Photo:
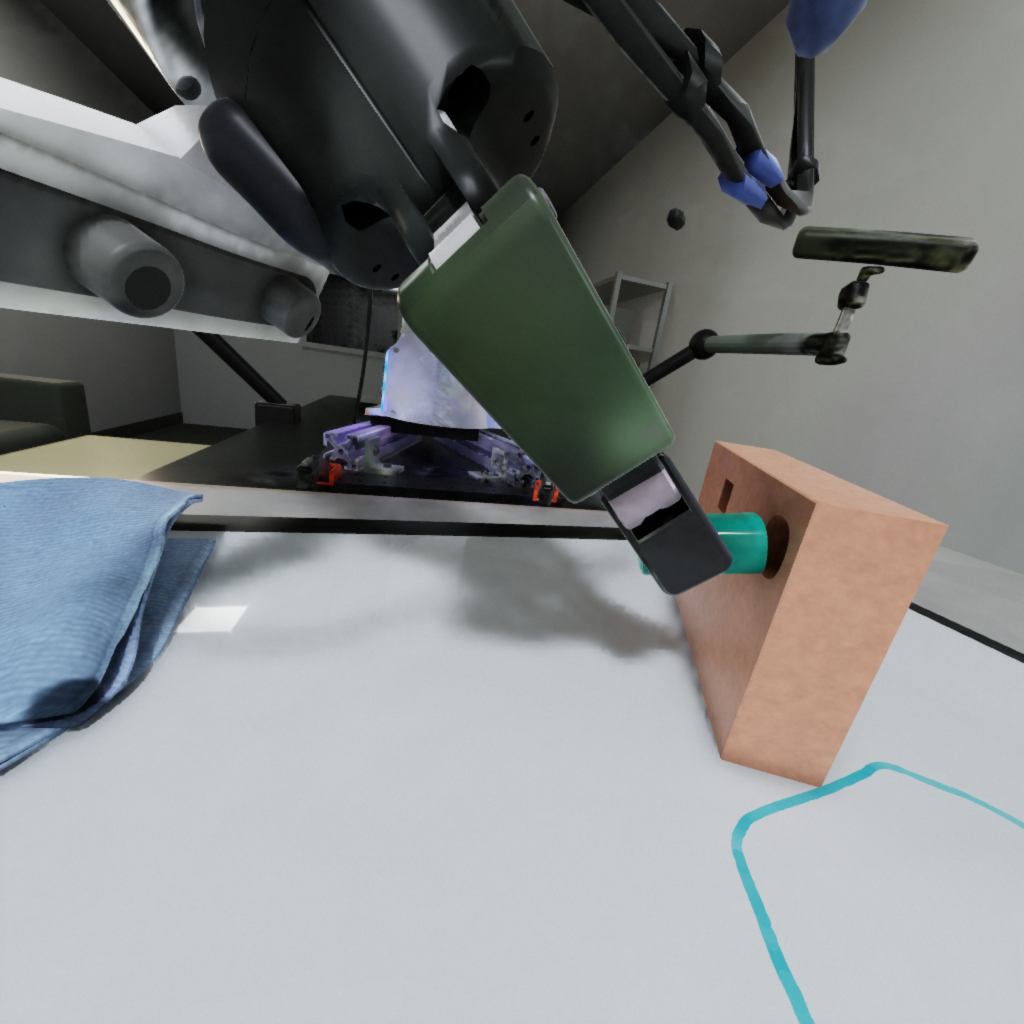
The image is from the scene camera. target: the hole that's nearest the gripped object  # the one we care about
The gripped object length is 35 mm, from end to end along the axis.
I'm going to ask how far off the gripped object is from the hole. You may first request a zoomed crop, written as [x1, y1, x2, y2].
[670, 490, 790, 610]
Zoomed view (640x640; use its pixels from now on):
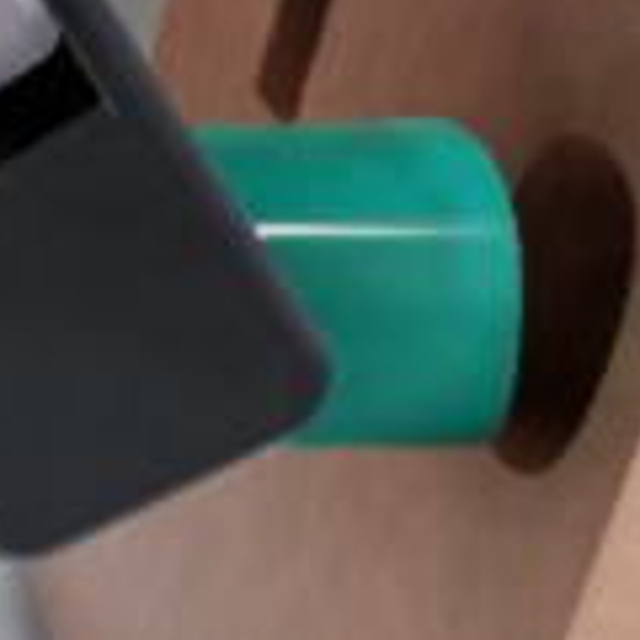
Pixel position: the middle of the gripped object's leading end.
(460, 280)
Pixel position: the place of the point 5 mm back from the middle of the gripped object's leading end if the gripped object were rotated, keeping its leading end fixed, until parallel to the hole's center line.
(369, 263)
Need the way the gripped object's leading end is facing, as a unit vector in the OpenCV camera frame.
[0.98, -0.04, -0.19]
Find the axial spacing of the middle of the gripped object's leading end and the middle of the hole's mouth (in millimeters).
3.9 mm
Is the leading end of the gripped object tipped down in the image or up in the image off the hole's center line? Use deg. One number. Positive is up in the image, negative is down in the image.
13
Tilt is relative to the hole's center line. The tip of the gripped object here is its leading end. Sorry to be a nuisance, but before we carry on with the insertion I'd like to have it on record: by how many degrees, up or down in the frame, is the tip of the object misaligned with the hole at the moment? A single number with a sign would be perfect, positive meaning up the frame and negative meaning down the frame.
+13°
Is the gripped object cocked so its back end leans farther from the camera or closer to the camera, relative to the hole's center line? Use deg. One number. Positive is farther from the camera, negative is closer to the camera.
1
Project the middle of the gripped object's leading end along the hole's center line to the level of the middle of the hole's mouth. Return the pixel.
(533, 295)
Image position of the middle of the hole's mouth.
(546, 301)
